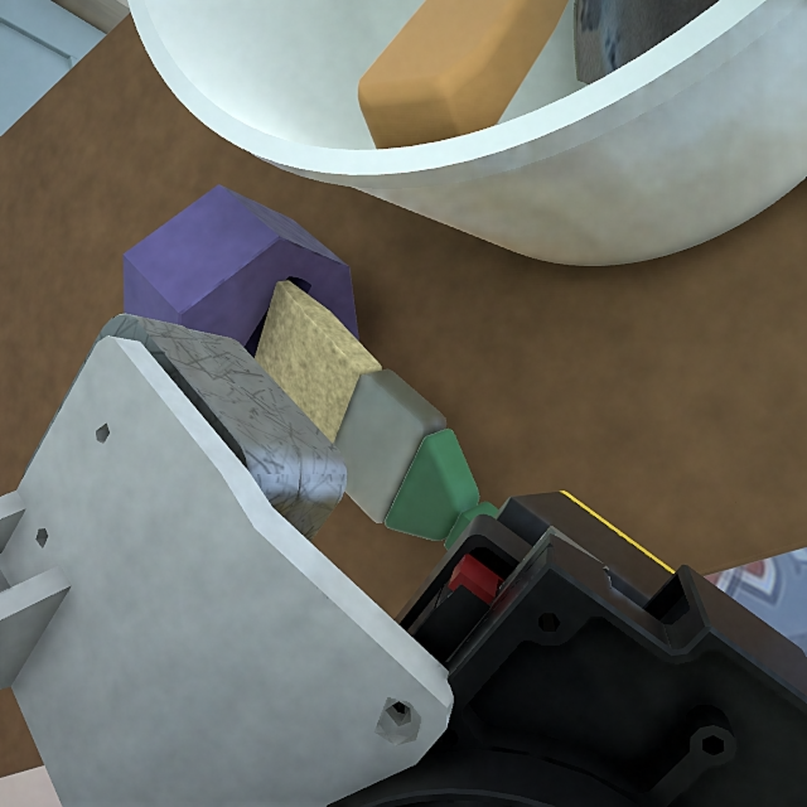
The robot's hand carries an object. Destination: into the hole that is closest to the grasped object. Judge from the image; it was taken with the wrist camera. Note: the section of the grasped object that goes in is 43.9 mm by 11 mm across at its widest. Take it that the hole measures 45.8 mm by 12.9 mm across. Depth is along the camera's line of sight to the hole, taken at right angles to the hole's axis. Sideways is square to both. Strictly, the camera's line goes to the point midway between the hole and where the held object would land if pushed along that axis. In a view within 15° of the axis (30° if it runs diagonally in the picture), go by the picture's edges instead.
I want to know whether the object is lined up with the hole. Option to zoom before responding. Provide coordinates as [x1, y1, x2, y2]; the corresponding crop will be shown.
[130, 230, 520, 620]
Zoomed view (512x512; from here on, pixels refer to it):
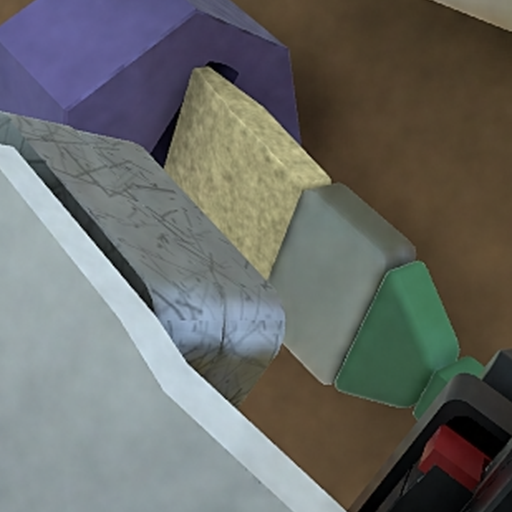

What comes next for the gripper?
Roll the object 20.2° clockwise, as seen from its back end. Then guide it straight in.

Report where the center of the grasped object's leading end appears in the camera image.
[179, 139]

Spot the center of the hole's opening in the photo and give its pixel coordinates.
[179, 139]

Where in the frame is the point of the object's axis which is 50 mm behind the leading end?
[304, 257]

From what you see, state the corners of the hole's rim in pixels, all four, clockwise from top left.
[209, 58], [241, 70], [151, 212], [116, 207]

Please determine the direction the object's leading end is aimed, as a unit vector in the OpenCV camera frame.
[-0.67, -0.59, 0.45]

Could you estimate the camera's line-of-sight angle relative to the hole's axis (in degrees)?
52.0°

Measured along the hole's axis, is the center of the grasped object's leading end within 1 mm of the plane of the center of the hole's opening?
Yes

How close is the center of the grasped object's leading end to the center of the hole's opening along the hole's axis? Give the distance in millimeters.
0.5 mm

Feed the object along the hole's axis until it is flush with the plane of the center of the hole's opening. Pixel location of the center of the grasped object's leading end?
[178, 138]

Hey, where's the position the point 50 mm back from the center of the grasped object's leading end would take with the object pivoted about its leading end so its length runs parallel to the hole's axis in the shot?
[302, 260]
